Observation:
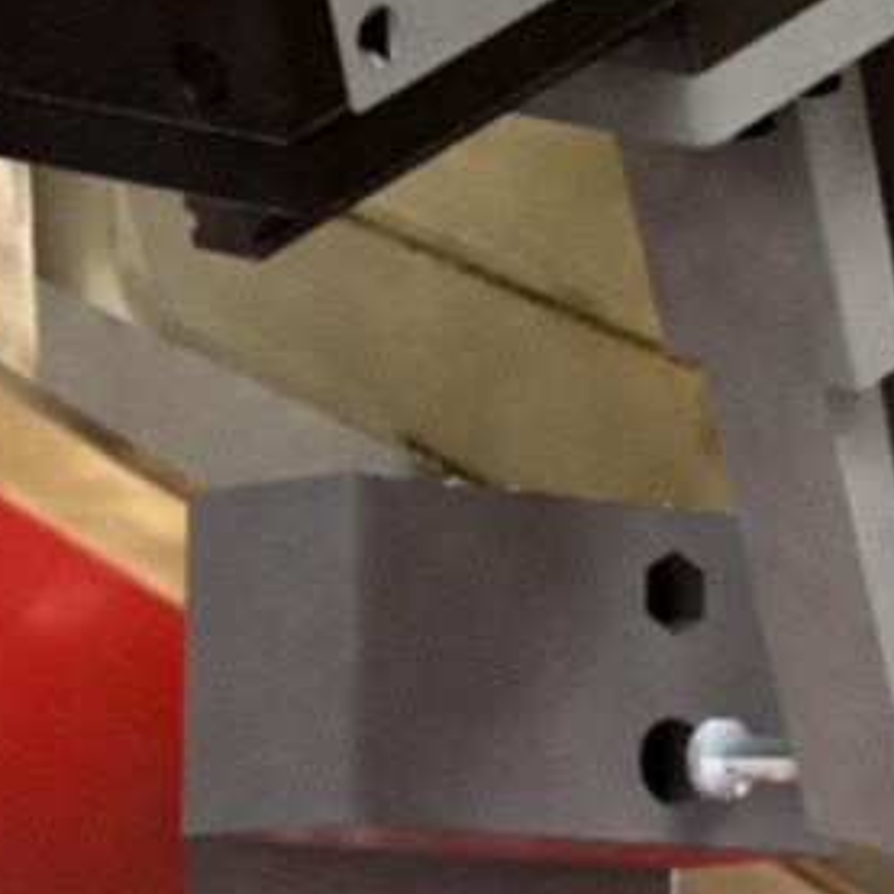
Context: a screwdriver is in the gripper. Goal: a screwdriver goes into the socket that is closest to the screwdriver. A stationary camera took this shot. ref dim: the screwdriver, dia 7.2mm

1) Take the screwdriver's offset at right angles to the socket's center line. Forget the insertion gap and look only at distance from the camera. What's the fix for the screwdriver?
Move it toward the camera.
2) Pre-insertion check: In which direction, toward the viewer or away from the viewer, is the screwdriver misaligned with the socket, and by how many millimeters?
Away from the viewer, 4.3 mm
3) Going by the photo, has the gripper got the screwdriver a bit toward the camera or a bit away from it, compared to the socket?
A bit away from the camera, 4.3 mm.
